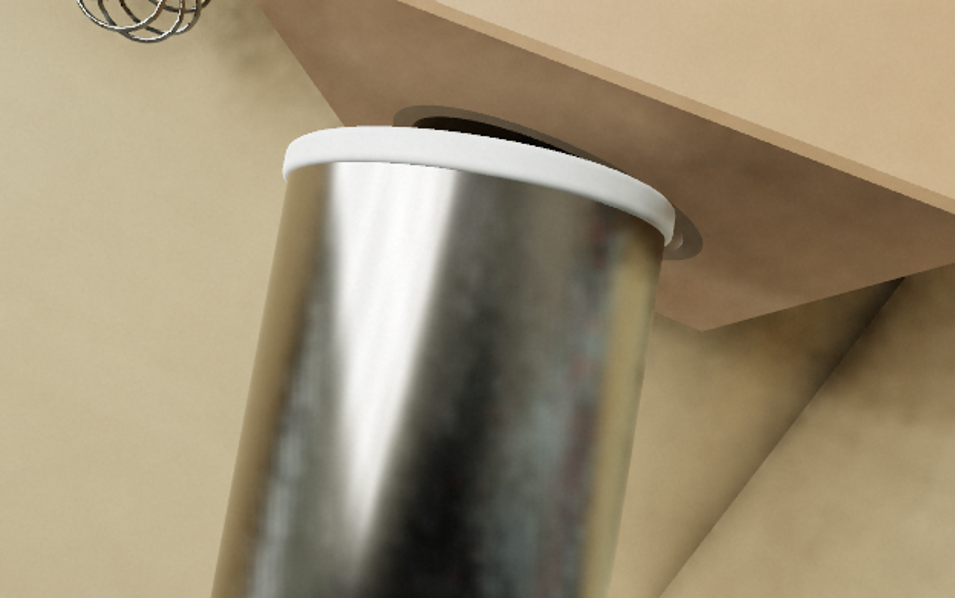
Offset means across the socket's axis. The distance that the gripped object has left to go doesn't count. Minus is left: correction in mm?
5.7 mm
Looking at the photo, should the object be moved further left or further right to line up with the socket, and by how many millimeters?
Further right, 5.7 mm
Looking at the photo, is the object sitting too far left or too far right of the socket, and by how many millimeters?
Too far left, 5.7 mm
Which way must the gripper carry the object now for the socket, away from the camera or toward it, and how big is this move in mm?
Away from the camera, 21.5 mm.
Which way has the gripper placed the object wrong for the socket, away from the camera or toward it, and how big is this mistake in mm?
Toward the camera, 21.5 mm.
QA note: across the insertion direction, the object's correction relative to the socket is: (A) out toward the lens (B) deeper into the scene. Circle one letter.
B
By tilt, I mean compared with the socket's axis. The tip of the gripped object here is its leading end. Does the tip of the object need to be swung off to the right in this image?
Yes.
